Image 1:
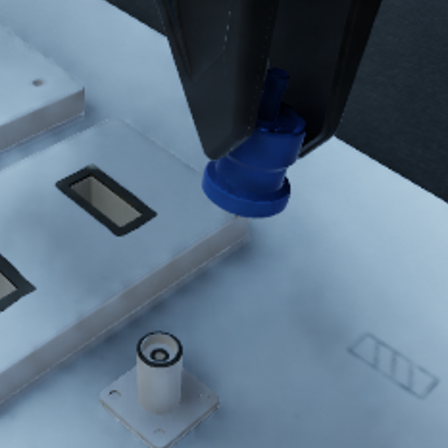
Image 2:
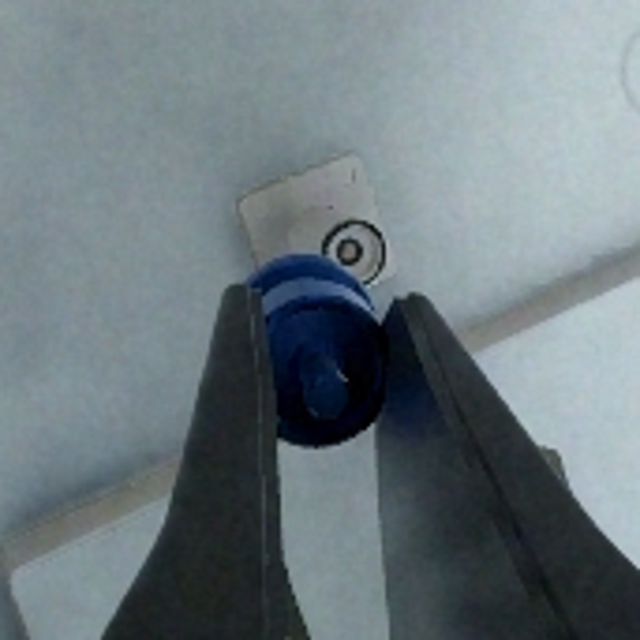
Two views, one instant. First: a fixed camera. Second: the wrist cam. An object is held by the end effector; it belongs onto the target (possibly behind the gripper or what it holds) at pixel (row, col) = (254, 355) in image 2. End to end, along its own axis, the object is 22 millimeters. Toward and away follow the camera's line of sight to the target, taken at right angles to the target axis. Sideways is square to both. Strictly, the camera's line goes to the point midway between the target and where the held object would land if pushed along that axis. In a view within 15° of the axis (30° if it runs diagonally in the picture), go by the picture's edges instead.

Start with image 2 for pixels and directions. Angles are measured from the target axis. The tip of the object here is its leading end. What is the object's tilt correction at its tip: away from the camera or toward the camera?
The tip needs 7° toward the camera.
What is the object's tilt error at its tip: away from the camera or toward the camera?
The tip is off by 7° away from the camera.
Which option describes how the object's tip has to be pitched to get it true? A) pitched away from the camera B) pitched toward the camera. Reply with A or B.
B
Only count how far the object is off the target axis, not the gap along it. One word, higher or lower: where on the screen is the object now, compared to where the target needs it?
lower
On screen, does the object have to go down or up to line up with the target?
Up
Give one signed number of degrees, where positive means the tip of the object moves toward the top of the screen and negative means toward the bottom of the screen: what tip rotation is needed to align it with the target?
-8
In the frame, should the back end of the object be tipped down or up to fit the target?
up
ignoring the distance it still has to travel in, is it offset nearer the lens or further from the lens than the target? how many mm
nearer the lens, 12 mm
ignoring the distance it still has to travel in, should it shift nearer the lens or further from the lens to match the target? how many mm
further from the lens, 12 mm
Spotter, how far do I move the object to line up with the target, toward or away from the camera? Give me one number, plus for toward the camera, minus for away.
-12 mm
